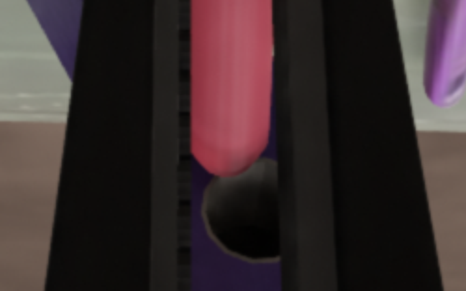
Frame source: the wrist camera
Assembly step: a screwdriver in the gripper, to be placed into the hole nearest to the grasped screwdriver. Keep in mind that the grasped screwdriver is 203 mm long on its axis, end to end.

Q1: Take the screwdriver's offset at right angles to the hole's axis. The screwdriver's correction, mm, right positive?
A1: 5 mm
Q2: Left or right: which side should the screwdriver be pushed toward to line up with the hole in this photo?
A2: right
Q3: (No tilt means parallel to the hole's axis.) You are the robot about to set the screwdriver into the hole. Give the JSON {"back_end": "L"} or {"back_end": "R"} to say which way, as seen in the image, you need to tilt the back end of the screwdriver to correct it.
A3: {"back_end": "R"}
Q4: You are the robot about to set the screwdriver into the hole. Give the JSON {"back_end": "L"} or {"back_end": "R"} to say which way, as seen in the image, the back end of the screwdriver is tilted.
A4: {"back_end": "L"}
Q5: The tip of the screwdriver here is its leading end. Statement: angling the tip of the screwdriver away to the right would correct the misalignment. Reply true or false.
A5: false
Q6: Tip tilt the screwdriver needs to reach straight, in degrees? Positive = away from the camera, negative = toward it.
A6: +9.8°
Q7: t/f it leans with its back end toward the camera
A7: false
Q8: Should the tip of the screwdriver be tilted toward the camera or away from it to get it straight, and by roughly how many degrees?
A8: Away from the camera, 9.8°
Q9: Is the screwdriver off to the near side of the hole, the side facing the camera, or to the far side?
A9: far
